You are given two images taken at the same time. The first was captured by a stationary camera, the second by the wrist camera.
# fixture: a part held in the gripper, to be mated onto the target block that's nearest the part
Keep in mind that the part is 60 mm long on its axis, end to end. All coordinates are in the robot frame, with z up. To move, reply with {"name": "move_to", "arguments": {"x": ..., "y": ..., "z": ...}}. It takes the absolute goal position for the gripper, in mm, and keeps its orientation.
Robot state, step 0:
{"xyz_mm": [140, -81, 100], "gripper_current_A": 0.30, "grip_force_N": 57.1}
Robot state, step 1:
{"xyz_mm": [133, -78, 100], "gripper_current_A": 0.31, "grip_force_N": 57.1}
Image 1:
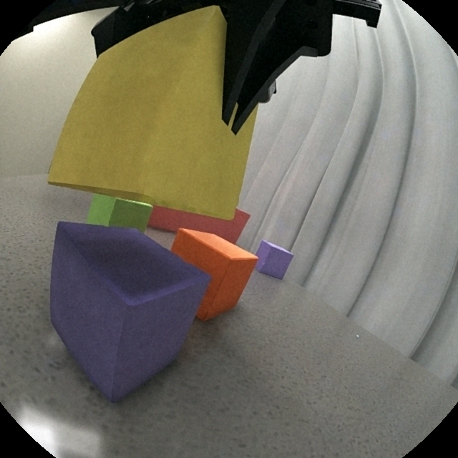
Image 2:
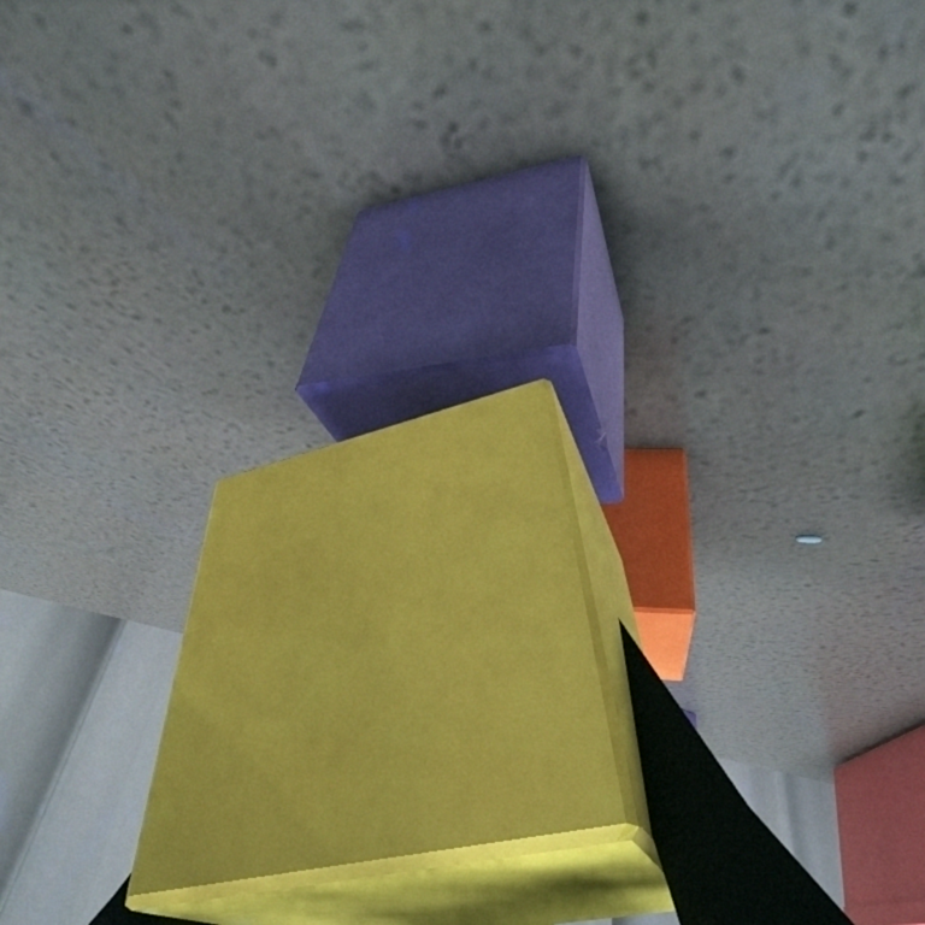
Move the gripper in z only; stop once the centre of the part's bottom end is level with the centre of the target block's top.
{"name": "move_to", "arguments": {"x": 133, "y": -78, "z": 80}}
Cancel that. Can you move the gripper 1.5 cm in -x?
{"name": "move_to", "arguments": {"x": 118, "y": -78, "z": 100}}
